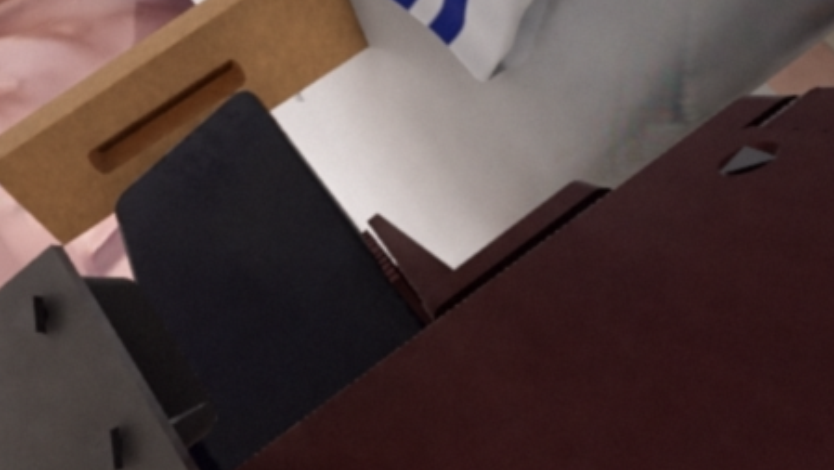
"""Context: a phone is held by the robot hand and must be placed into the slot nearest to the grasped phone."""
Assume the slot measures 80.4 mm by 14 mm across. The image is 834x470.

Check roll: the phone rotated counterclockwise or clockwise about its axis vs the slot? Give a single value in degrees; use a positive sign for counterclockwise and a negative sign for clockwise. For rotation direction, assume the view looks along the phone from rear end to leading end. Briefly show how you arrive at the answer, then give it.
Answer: Across its leading end, its midline runs from [121, 199] to [242, 93]
Matched to the slot, that would run from [112, 192] to [249, 102]
So it's rolled about 10° counterclockwise
Answer: 10

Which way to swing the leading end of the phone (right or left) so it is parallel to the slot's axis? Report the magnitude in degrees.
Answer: 1 degree right

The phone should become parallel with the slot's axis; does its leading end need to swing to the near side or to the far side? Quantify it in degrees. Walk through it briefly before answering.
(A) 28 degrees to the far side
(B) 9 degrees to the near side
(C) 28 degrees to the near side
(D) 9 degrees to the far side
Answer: Leading end at [181, 147]
50 mm back along its center line: [219, 225]
If it were straight, that would be at [208, 210]
The difference has a component of 18.9 px to the far side
At about 2.45 px/mm, that's 18.9 / 2.45 = 7.7 mm
Its rear end leans asin(7.7 / 50) = 9° that way, so its leading end points to the near side
Answer: D

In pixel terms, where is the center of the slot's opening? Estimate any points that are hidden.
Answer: [167, 117]

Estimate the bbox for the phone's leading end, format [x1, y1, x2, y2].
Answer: [115, 87, 247, 203]

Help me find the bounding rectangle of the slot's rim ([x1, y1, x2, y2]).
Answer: [87, 61, 246, 172]

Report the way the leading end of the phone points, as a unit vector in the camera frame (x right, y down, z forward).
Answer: [-0.37, -0.60, 0.71]

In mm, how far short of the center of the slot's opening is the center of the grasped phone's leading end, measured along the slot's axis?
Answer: 32.9 mm

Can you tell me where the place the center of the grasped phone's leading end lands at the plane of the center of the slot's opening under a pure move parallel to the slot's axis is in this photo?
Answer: [167, 117]
